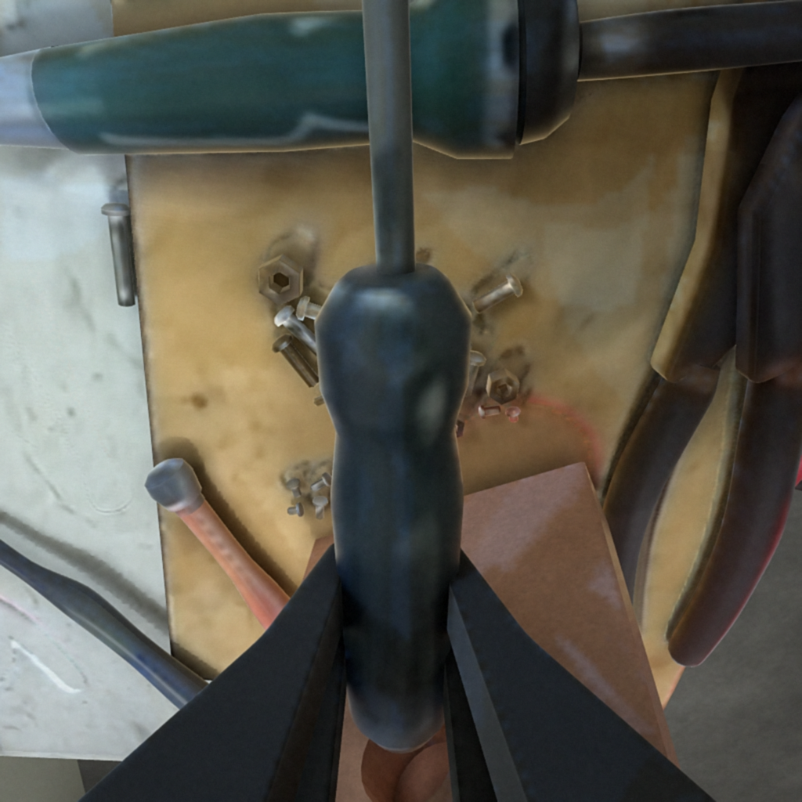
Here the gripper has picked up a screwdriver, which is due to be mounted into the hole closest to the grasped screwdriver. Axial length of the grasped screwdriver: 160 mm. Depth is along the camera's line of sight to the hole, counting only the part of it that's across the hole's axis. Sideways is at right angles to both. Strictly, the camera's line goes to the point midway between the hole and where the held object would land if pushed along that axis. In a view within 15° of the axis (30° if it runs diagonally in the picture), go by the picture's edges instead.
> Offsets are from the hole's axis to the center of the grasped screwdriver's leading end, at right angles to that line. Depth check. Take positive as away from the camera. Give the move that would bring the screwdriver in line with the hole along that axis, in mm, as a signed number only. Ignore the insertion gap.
+2.0

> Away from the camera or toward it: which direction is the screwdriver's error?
Toward the camera.

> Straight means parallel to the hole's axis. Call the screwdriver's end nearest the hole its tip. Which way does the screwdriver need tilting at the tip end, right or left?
Right

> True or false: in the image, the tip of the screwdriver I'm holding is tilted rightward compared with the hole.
False

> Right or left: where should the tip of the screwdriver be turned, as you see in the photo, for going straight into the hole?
right

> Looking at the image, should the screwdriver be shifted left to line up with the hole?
Yes

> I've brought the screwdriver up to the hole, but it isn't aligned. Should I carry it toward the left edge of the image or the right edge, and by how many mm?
The left edge, 2.8 mm
